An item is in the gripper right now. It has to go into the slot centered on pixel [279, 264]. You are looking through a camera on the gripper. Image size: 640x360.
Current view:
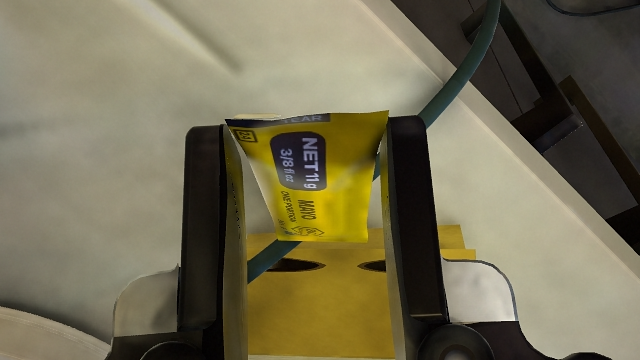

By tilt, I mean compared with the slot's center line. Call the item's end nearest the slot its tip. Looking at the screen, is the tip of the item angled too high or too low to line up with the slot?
Too high
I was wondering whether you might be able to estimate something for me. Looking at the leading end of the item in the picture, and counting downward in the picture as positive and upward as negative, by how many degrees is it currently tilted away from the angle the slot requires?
-4°
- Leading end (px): (322, 240)
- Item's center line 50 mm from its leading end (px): (316, 195)
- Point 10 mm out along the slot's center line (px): (273, 257)
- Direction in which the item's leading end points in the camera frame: [0.03, 0.32, 0.95]
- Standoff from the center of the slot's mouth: 29.5 mm
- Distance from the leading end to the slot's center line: 20.6 mm
